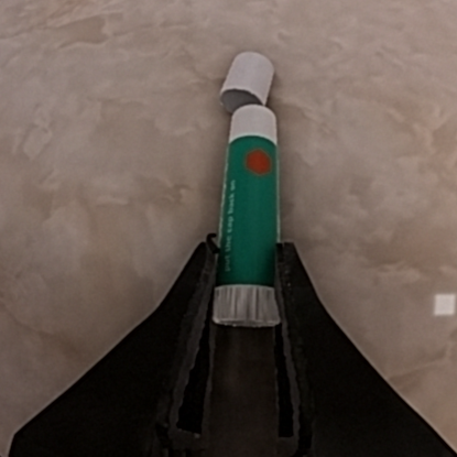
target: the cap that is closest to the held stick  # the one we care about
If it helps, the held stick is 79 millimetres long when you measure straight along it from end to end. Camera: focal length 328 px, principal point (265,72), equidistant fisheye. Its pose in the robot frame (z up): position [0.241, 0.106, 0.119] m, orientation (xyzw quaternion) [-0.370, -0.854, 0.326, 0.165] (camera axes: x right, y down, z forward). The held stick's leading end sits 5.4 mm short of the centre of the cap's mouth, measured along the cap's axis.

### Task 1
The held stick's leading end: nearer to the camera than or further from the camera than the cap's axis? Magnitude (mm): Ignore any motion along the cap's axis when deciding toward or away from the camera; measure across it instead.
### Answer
Further, 0.6 mm
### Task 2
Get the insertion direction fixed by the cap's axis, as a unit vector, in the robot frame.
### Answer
[-0.87, -0.49, 0.00]
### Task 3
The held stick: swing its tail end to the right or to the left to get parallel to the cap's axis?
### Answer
Left
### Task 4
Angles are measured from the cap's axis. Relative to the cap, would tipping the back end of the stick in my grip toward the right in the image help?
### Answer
No
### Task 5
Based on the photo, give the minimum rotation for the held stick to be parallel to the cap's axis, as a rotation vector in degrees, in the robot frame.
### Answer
[-4, 6, -12]
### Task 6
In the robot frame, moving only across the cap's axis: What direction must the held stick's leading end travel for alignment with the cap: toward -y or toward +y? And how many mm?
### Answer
-y, 5.9 mm
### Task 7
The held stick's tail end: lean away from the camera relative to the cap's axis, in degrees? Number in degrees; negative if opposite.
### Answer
-9
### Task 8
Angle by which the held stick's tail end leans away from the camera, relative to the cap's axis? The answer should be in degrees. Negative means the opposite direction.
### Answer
-9
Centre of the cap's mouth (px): (241,103)
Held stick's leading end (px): (253,119)
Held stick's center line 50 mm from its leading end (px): (249,234)
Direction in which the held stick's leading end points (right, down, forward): [0.01, -0.64, 0.77]
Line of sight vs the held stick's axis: 48°
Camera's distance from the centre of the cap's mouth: 13.7 cm
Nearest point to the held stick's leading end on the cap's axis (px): (237,113)
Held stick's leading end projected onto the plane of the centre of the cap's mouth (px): (257,109)
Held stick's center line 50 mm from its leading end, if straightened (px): (218,236)
